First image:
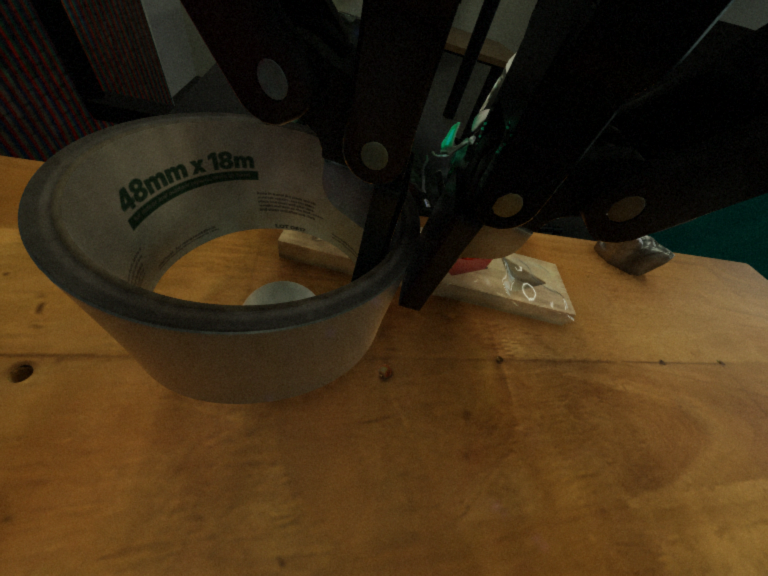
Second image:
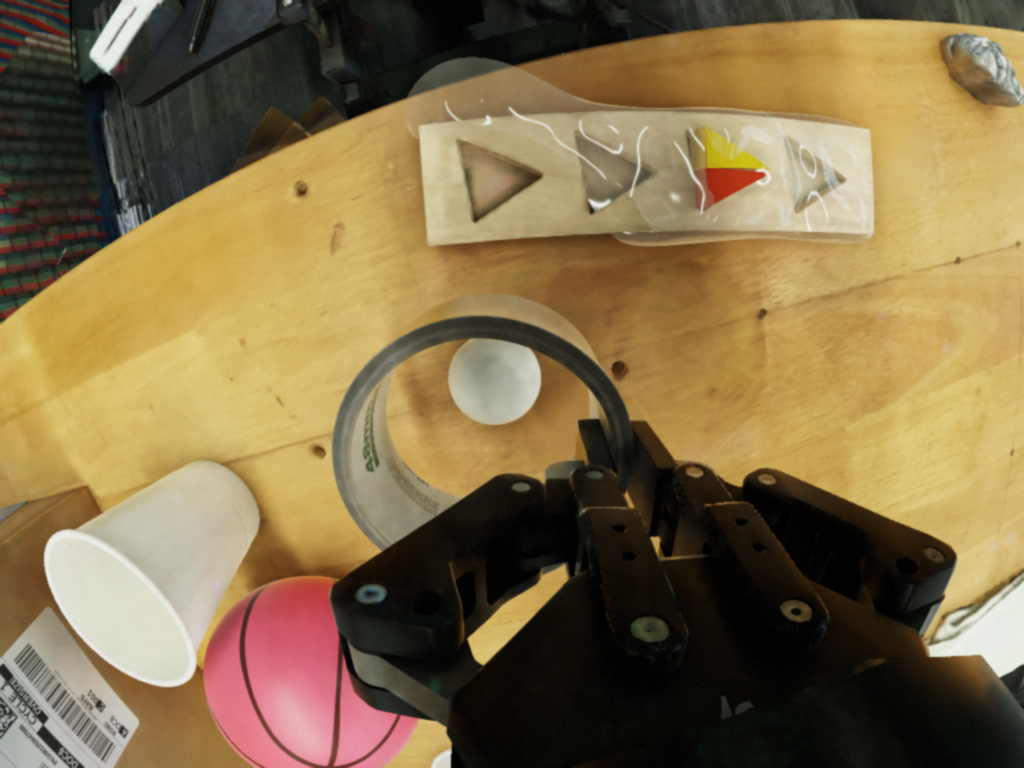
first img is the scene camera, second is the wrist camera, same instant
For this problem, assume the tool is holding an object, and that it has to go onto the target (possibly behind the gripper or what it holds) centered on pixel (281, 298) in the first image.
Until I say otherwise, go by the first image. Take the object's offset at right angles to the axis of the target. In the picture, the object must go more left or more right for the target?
More right

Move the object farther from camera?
Yes

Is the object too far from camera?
No

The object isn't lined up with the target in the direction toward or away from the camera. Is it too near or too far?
Too near
